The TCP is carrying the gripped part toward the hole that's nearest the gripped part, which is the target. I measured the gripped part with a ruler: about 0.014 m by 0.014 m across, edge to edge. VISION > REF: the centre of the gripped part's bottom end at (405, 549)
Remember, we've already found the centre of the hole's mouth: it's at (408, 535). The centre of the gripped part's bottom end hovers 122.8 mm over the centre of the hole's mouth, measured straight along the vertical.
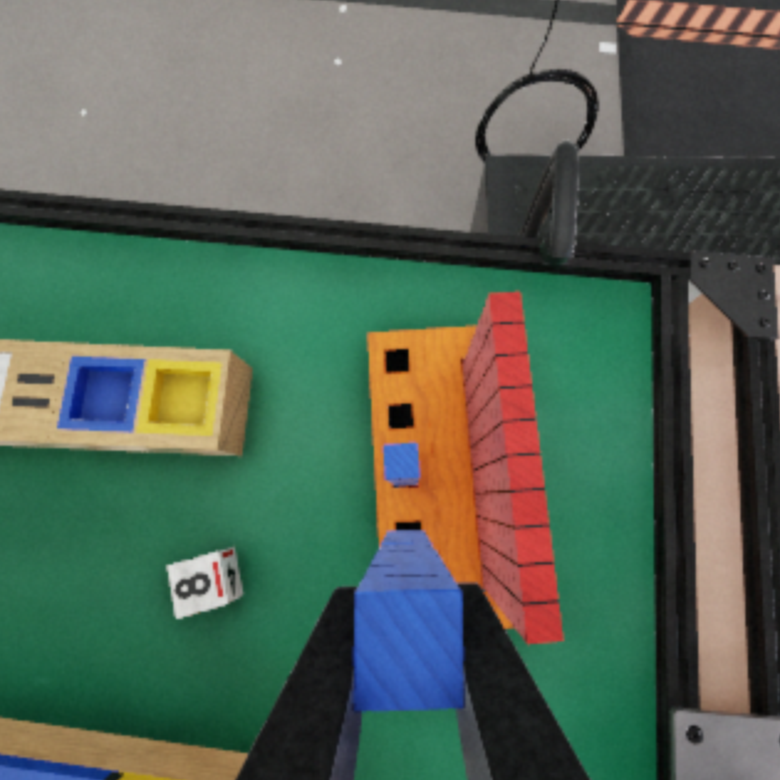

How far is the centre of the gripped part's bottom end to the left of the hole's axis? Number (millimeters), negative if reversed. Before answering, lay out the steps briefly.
Leading end at (405, 549), hole at (408, 535)
Gap along the axis ≈ 122.8 mm
Pushed straight in, it lands at (408, 530)
Its miss has a component of 0.0 px to the right
Scale that way ≈ 1.67 px/mm
Offset = 0.0 / 1.67 = 0.0 mm
Final answer: 0.0
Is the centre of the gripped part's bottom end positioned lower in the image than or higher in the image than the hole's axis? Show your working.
Leading end at (405, 549), hole at (408, 535)
Gap along the axis ≈ 122.8 mm
Pushed straight in, it lands at (408, 530)
Its miss has a component of 4.9 px toward the top of the picture
Scale that way ≈ 1.74 px/mm
Offset = 4.9 / 1.74 = 2.8 mm
Final answer: higher
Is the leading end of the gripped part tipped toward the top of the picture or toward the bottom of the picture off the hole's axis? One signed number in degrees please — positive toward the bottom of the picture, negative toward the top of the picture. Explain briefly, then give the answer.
Leading end at (405, 549)
50 mm back along its center line: (406, 565)
If it were straight, that would be at (403, 566)
The difference has a component of 0.9 px toward the top of the picture
At about 3.67 px/mm, that's 0.9 / 3.67 = 0.2 mm
Its rear end leans asin(0.2 / 50) = 0° that way
Final answer: 0
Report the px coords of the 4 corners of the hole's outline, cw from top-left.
(394, 522), (421, 519), (423, 548), (395, 550)
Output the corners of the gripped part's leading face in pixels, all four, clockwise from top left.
(387, 530), (424, 530), (424, 569), (387, 569)
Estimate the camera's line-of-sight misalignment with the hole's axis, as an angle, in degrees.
4
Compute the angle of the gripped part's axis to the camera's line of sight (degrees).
5
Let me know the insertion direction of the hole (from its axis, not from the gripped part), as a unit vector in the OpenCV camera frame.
[-0.02, 0.23, 0.97]
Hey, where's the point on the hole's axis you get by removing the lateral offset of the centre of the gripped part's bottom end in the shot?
(405, 557)
